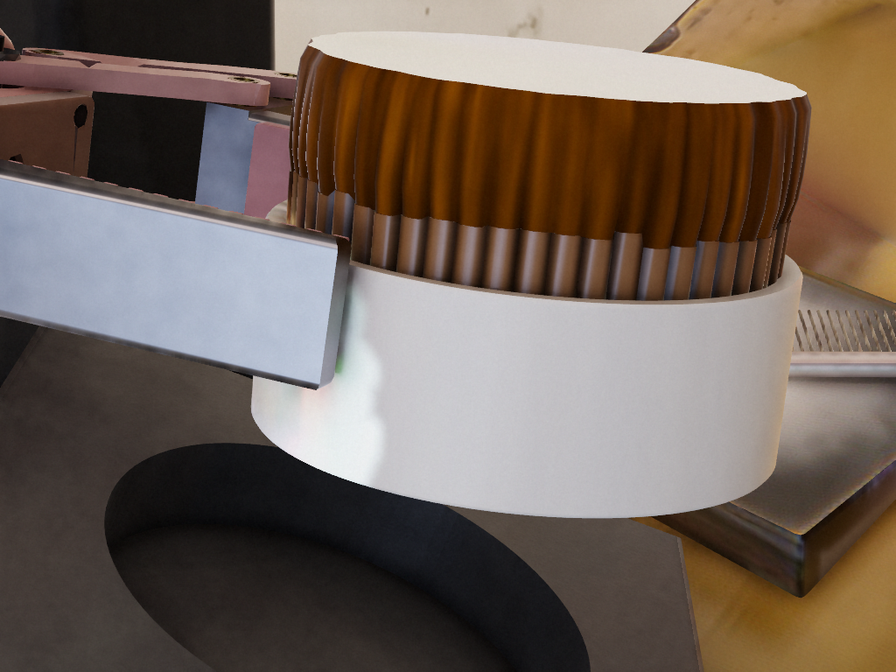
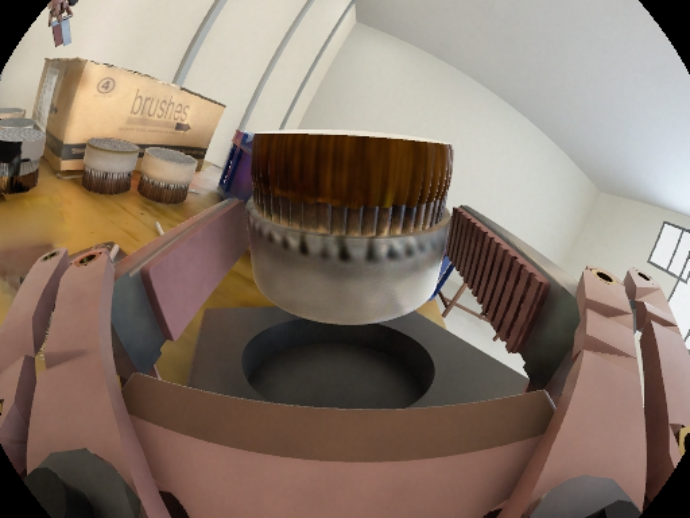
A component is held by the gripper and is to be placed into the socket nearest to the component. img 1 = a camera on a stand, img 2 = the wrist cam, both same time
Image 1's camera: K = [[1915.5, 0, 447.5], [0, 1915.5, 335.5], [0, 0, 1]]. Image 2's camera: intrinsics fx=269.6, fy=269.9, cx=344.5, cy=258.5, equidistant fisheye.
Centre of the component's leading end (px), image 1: [511, 427]
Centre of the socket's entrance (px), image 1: [352, 583]
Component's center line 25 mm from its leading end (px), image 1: [528, 270]
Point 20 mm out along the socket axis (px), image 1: [396, 481]
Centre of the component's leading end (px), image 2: [345, 263]
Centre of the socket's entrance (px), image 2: [338, 354]
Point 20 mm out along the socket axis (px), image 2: [341, 313]
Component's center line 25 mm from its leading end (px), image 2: [348, 210]
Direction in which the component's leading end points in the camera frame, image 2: [-0.05, 0.88, 0.47]
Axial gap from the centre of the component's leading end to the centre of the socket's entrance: 38.3 mm
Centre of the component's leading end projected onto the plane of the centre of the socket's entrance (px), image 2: [340, 340]
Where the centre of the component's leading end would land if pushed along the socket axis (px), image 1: [422, 625]

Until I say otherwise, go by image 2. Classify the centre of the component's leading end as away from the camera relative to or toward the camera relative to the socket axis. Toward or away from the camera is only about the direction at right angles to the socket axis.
Away

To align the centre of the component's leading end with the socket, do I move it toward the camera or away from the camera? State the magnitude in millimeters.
Toward, 13.8 mm

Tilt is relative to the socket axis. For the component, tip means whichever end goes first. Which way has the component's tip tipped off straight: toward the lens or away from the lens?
Away from the lens, by 18°.

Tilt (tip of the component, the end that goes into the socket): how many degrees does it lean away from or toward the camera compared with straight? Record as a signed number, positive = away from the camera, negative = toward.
18°
